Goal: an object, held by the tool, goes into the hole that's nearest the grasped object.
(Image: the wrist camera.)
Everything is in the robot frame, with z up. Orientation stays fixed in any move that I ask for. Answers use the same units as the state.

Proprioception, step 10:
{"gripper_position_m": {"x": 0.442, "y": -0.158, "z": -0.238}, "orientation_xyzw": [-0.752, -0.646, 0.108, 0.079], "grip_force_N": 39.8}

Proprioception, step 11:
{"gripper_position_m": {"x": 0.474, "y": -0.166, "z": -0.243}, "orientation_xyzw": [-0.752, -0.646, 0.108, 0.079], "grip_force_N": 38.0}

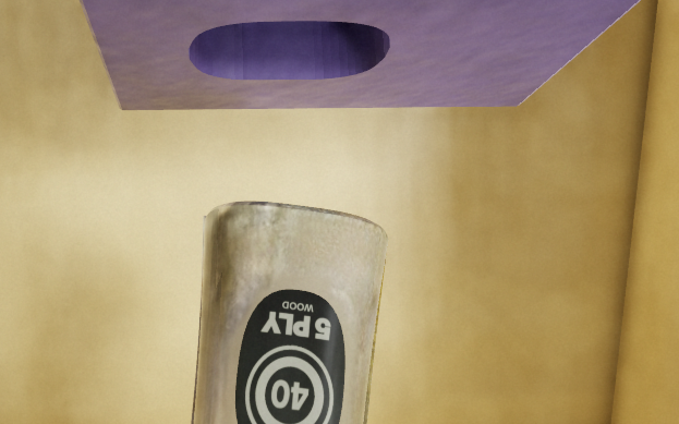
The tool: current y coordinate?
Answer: -0.166

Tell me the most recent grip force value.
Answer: 38.0 N

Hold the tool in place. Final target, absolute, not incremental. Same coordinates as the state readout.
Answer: {"x": 0.474, "y": -0.166, "z": -0.243}
